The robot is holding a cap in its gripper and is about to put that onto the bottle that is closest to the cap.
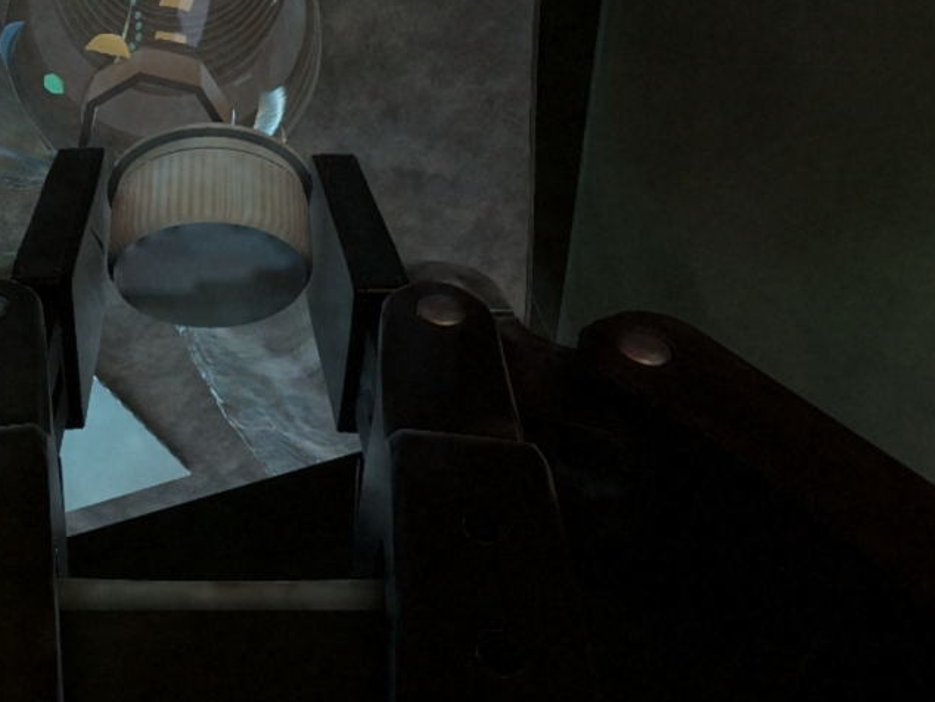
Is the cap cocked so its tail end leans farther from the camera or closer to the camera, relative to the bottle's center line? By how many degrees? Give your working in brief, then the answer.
If it were straight, the cap would be seen about 29° from end-on
It's seen about 51° from end-on
Its tail end leans 51 - 29 = 22° farther from the camera, so its leading end points closer to the camera
Answer: Farther, 22°
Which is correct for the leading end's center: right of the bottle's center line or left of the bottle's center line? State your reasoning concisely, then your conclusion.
Leading end at [210, 192], bottle at [153, 146]
Gap along the axis ≈ 7.9 mm
Pushed straight on, it lands at [209, 168]
Its miss has a component of 56.6 px right
Scale that way ≈ 6.39 px/mm
Offset = 56.6 / 6.39 = 8.9 mm
Answer: Right
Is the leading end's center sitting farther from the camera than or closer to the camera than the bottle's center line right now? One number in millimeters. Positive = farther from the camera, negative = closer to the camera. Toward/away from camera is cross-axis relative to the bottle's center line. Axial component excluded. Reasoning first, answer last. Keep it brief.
Leading end at [210, 192], bottle at [153, 146]
Gap along the axis ≈ 7.9 mm
Pushed straight on, it lands at [209, 168]
Its miss has a component of 19.5 px farther from the camera
Scale that way ≈ 5.73 px/mm
Offset = 19.5 / 5.73 = 3.4 mm
Answer: 3.4
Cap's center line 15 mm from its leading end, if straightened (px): [211, 246]
